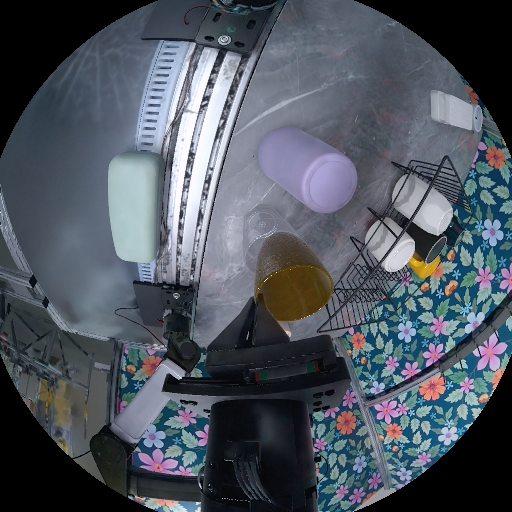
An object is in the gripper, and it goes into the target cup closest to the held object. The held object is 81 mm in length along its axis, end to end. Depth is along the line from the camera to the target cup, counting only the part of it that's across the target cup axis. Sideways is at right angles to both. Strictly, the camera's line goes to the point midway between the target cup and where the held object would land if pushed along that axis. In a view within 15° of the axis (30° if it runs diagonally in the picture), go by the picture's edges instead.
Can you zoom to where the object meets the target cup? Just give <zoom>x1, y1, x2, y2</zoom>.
<zoom>190, 180, 380, 370</zoom>
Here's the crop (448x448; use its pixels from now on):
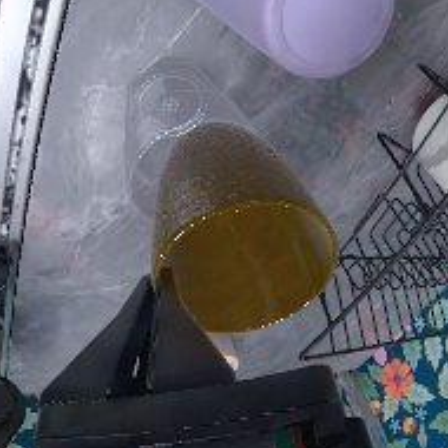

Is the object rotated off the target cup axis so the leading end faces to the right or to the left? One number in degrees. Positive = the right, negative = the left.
4

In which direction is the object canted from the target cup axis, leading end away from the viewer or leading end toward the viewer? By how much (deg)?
away, 9°

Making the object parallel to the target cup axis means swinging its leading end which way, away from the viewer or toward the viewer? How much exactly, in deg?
toward, 9°

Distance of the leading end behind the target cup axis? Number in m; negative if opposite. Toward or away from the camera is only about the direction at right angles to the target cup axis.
-0.0187

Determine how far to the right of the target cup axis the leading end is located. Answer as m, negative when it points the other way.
0.0109

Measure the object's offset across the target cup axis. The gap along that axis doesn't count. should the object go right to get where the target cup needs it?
no

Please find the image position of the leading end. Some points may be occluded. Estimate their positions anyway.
(214, 162)

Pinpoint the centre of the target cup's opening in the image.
(200, 180)

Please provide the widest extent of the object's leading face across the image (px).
93 px

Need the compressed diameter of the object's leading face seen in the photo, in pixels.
77 px

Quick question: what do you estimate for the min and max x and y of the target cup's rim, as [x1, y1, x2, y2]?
[131, 123, 265, 228]

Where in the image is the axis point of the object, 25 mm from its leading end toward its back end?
(223, 190)

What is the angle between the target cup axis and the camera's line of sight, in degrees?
45°

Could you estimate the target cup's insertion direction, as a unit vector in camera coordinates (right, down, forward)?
[-0.18, -0.65, 0.74]

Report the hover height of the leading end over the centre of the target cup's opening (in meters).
0.0106 m

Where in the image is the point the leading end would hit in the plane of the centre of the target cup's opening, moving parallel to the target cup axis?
(209, 149)

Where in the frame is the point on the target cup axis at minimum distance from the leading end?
(205, 193)
